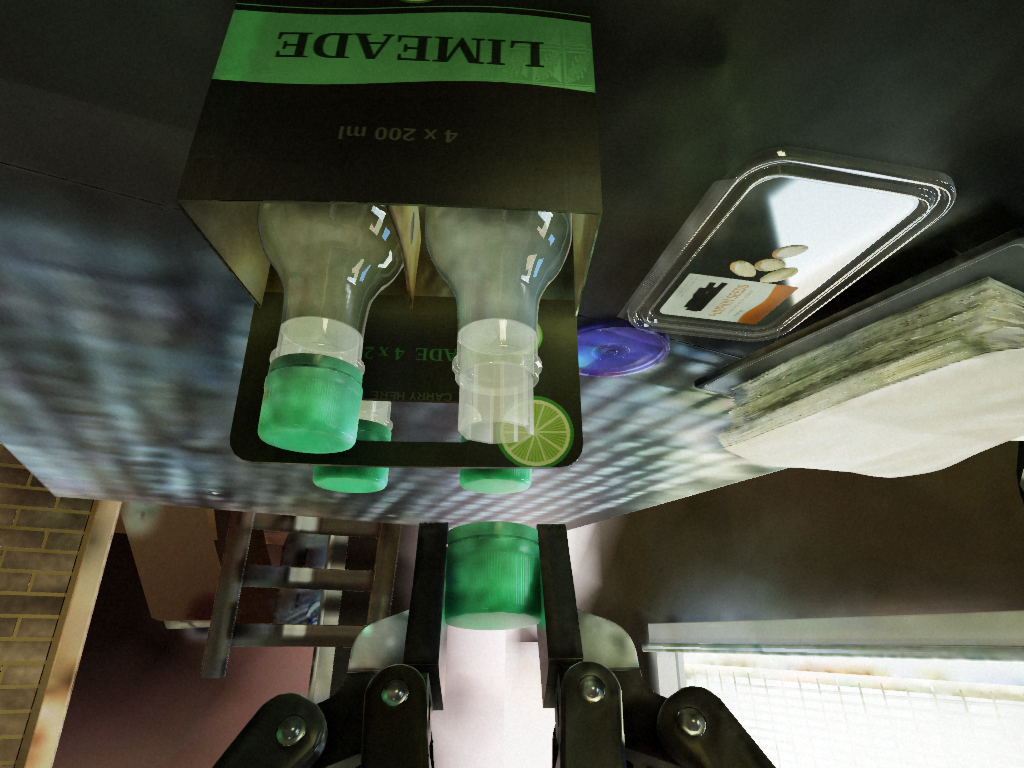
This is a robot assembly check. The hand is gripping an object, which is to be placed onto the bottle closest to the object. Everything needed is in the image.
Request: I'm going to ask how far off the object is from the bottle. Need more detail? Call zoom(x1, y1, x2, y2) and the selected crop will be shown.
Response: zoom(310, 350, 650, 690)
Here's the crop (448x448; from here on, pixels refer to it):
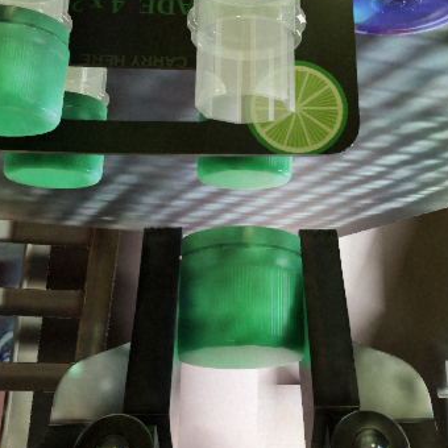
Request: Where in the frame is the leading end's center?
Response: (241, 246)
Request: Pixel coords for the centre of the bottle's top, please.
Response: (245, 108)
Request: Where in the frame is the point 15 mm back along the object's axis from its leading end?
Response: (241, 325)
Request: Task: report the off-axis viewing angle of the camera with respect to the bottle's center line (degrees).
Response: 72
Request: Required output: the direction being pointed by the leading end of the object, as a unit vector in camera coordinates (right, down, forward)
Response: [-0.01, -0.84, 0.54]
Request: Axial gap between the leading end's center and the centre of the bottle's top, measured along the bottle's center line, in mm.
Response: 27.9 mm
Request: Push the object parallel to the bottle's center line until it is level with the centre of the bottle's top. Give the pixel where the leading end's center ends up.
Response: (243, 111)
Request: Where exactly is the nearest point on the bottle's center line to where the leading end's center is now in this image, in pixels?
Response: (243, 245)
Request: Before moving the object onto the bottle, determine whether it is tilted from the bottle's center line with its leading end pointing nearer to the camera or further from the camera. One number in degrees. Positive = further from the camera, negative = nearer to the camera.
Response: 9
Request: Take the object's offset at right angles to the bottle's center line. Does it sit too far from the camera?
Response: Yes.
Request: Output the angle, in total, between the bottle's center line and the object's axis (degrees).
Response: 9
